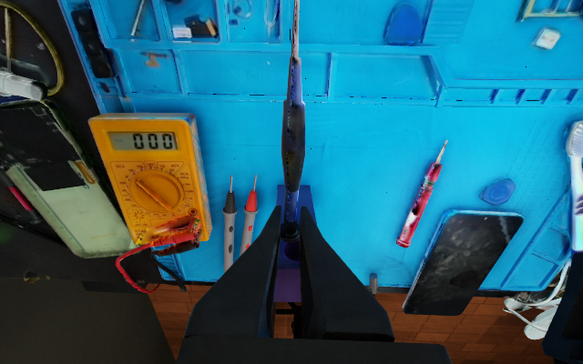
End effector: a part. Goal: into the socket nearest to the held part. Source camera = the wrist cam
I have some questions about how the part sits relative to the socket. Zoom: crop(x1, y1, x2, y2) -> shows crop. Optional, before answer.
crop(240, 150, 370, 280)
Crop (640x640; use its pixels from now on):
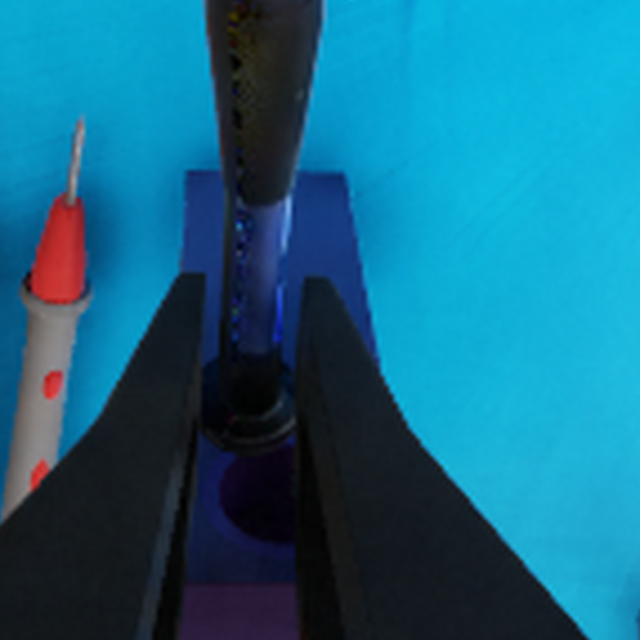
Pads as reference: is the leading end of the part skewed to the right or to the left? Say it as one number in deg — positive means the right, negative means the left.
1
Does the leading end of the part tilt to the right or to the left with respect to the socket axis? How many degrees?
0 deg
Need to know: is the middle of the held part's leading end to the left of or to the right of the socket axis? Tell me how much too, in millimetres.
5.0 mm left
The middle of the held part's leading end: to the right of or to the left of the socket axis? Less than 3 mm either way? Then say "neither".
Left
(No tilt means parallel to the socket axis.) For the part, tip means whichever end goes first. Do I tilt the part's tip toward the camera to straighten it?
Yes.
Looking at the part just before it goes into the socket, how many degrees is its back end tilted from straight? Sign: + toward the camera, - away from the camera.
+11°
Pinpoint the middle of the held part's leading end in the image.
(247, 413)
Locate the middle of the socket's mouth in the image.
(283, 491)
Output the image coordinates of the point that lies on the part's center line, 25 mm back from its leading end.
(252, 273)
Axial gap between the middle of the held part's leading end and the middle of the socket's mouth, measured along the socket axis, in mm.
11.4 mm
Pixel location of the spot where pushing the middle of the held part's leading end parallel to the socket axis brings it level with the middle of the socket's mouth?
(244, 480)
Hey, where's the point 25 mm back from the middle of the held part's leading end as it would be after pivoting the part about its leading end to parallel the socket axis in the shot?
(253, 246)
